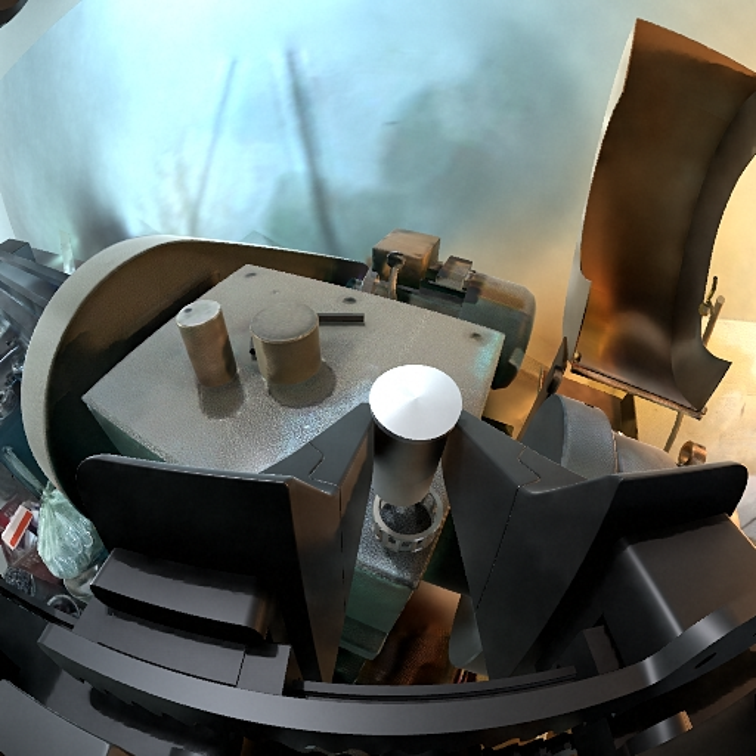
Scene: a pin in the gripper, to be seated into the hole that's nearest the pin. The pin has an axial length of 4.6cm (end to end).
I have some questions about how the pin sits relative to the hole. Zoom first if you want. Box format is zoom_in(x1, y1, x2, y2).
zoom_in(280, 260, 560, 540)
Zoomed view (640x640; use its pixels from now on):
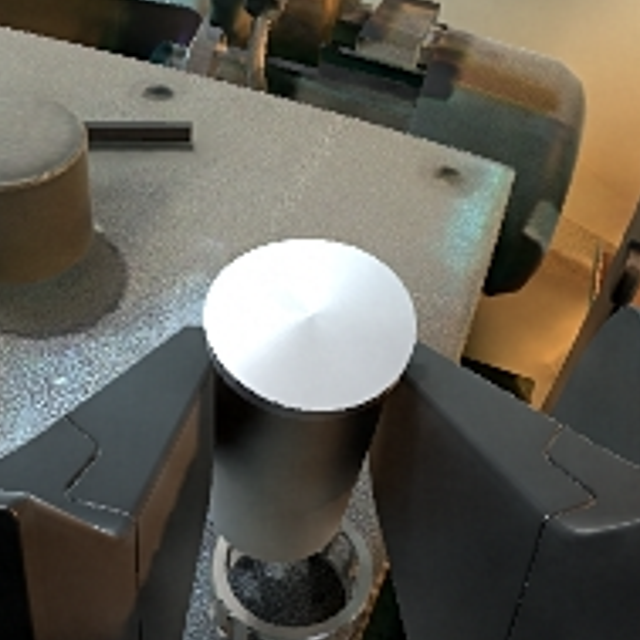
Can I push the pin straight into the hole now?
Not yet. Tilt the pin's top 6° away from the camera, pivoting on its lower end. Move the pin 4.4 mm right and 5.5 mm towards the camera. Then slide it straight in.
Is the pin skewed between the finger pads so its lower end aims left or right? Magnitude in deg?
0°
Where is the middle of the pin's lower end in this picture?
(276, 501)
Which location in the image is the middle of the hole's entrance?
(293, 565)
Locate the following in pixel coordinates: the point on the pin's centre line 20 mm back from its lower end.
(289, 436)
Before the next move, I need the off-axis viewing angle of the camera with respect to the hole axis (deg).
27
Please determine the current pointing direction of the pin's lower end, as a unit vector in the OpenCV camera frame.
[-0.03, 0.64, 0.77]
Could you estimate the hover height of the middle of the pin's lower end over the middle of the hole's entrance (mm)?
8.7
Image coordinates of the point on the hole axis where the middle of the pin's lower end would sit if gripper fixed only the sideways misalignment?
(299, 539)
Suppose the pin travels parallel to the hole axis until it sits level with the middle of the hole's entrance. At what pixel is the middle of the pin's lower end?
(271, 529)
